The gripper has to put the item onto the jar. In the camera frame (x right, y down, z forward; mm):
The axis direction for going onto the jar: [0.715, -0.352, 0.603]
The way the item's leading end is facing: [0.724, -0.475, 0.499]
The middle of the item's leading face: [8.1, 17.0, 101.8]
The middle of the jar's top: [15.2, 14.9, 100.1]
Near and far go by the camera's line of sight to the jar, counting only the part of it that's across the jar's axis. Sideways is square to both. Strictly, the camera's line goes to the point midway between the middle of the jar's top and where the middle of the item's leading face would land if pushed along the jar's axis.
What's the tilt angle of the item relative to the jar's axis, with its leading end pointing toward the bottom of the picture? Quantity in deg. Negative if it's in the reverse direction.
-4.3
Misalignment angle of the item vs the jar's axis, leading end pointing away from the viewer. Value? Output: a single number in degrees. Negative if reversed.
-8.2
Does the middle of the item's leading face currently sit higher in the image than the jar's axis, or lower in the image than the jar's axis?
Higher
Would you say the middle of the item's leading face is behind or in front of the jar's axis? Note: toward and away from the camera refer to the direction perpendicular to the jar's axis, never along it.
Behind
